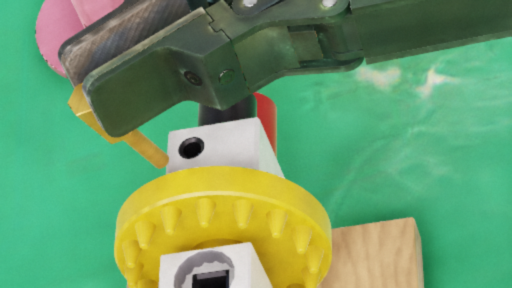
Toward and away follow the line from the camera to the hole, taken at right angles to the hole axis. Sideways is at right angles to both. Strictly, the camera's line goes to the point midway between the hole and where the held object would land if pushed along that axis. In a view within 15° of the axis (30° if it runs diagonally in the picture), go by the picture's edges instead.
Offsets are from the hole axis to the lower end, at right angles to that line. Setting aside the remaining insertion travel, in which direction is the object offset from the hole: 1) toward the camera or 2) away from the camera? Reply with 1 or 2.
1
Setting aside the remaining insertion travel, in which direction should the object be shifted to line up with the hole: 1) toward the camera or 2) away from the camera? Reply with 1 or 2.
2
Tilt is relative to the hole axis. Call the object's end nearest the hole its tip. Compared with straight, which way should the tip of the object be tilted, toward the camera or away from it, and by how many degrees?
Toward the camera, 3°
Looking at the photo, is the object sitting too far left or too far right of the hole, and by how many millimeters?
Too far left, 9.2 mm
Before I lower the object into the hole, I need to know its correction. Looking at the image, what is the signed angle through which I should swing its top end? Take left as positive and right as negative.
-15°
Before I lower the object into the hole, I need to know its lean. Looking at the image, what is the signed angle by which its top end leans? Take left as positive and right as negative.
15°
